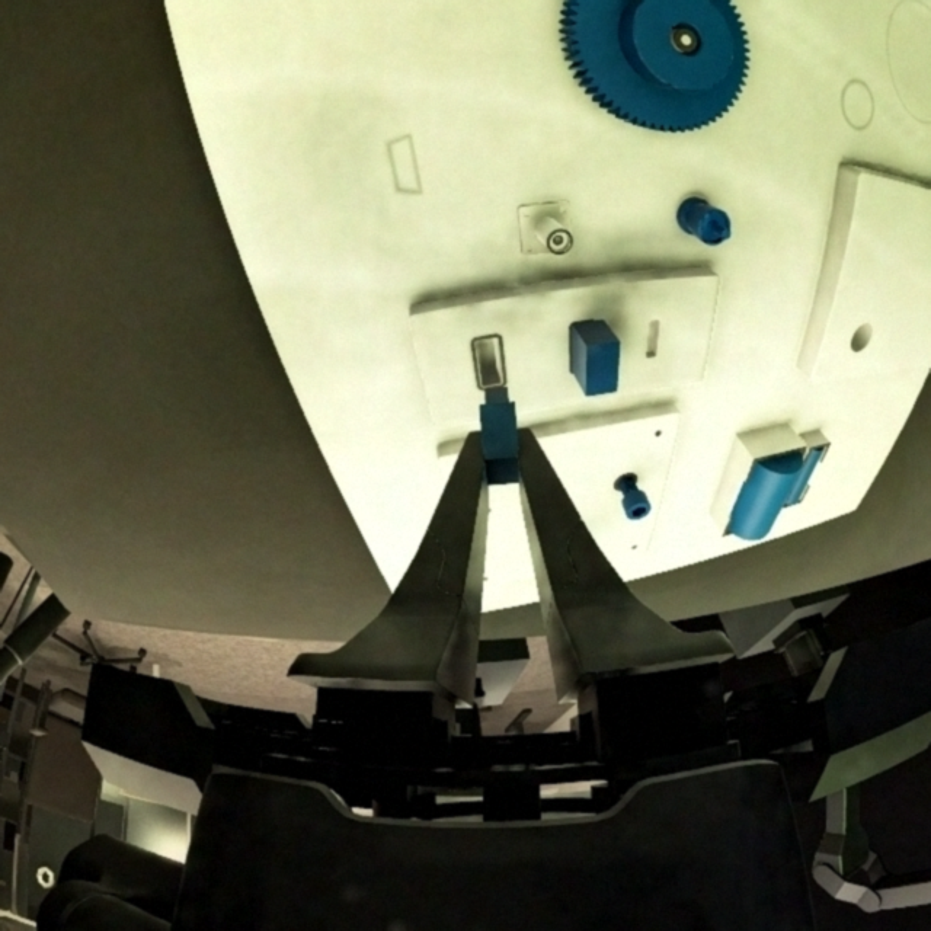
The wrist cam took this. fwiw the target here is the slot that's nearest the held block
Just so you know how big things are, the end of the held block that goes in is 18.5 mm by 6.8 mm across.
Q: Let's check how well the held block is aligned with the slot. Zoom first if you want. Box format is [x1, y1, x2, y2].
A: [370, 250, 600, 480]
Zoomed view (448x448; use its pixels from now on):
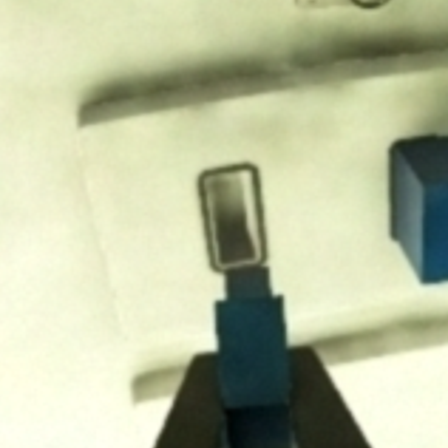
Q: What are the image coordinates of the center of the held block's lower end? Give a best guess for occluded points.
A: (252,315)
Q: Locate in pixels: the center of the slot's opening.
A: (233,220)
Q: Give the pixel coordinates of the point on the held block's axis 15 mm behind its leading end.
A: (256,379)
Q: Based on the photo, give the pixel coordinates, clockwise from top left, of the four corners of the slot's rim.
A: (206,178), (248,171), (258,259), (219,266)
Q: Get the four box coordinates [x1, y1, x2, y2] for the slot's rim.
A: [206, 171, 258, 266]
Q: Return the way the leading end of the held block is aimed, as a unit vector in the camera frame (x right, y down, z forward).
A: [0.01, -0.69, 0.72]
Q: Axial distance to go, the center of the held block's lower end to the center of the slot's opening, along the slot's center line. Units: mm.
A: 32 mm
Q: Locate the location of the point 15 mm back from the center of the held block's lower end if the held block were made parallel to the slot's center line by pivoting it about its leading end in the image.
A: (270,379)
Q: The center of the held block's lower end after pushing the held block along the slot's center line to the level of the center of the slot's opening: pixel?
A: (220,211)
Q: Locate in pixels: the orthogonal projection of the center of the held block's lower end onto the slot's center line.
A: (267,325)
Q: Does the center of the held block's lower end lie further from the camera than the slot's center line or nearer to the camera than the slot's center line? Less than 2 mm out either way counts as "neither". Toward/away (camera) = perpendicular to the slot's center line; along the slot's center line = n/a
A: nearer
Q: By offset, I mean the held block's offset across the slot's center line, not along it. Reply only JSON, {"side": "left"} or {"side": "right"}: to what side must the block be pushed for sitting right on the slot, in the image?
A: {"side": "right"}
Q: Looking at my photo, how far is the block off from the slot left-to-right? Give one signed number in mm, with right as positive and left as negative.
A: -2 mm
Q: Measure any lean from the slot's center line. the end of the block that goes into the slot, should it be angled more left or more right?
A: left
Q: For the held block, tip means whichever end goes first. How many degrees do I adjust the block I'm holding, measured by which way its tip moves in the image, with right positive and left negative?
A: -7.6°
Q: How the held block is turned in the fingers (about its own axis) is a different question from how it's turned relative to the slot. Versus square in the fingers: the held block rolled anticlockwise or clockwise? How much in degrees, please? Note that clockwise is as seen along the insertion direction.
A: 1.0° anticlockwise
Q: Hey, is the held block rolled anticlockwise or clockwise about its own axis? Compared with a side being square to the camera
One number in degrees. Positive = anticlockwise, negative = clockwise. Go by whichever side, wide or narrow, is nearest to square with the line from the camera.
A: +2.1
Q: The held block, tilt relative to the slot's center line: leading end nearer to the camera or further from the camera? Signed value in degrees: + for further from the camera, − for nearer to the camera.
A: +2.4
